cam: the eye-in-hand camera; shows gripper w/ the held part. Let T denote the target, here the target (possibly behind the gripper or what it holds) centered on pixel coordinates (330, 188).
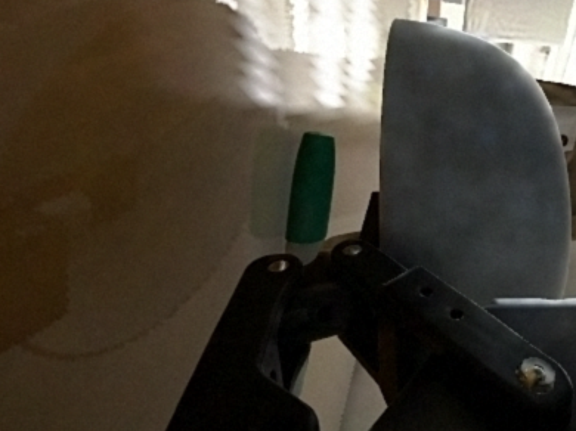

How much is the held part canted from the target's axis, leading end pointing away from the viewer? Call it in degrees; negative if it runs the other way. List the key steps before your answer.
If it were straight, the held part would be seen about 85° from end-on
It's seen about 86° from end-on
Its back end leans 86 - 85 = 1° away from the viewer, so its leading end points toward the viewer
Answer: -1

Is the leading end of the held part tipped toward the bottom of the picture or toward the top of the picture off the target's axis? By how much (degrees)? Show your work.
Leading end at [399, 198]
50 mm back along its center line: [498, 197]
If it were straight, that would be at [498, 211]
The difference has a component of 13.7 px toward the top of the picture
At about 2.03 px/mm, that's 13.7 / 2.03 = 6.7 mm
Its back end leans asin(6.7 / 50) = 8° that way, so its leading end points toward the bottom of the picture
Answer: 8 deg down

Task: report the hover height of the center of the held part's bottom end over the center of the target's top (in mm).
34.6

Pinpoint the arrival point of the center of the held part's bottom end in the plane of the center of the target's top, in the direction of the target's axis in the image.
[331, 189]
